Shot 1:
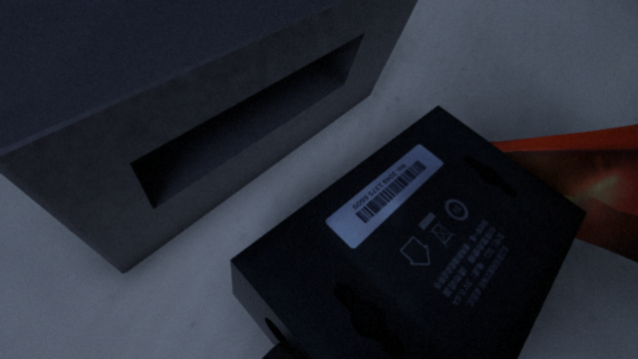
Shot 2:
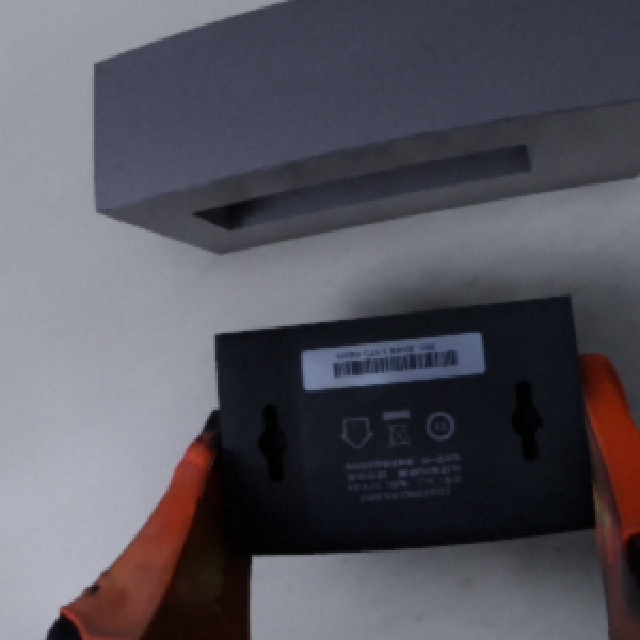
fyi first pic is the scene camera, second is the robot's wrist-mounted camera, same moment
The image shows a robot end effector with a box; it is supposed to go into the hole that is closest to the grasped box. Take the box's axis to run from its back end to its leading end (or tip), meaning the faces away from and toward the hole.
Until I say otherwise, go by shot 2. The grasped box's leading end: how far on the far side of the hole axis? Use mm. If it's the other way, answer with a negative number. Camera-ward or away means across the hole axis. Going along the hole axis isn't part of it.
2.7

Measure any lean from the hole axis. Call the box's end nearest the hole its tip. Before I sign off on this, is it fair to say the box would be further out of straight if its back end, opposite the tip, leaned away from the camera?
No

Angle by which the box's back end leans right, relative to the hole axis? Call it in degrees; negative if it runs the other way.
-3.9

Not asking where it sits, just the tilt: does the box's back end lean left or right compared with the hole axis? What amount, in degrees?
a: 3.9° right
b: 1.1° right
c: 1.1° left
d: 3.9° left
d

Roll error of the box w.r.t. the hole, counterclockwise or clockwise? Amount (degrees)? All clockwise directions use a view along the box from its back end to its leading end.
2.8° clockwise

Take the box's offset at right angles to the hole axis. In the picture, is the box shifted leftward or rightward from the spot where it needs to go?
It's shifted rightward.

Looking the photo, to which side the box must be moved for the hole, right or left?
Left
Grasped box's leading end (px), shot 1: [349, 187]
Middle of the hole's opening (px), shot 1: [270, 111]
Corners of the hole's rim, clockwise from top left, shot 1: [129, 163], [364, 32], [344, 84], [153, 209]
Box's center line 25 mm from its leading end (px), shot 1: [416, 248]
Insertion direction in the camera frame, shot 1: [-0.71, -0.67, 0.20]
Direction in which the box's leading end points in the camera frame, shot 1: [-0.69, -0.65, 0.31]
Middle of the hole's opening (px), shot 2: [365, 188]
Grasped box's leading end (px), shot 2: [392, 322]
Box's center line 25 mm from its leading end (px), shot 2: [402, 426]
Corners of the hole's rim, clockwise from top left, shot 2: [190, 213], [537, 142], [531, 171], [229, 230]
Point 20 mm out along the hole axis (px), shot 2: [378, 269]
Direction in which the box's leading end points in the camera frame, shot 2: [-0.10, -0.98, 0.17]
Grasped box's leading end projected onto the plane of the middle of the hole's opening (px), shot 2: [372, 190]
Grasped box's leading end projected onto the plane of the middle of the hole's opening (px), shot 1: [272, 115]

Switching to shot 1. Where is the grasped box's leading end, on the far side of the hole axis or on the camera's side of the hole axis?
Far side

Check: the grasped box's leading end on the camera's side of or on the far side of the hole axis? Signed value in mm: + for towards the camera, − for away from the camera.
-3.0

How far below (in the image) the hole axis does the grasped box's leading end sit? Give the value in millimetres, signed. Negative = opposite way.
0.7
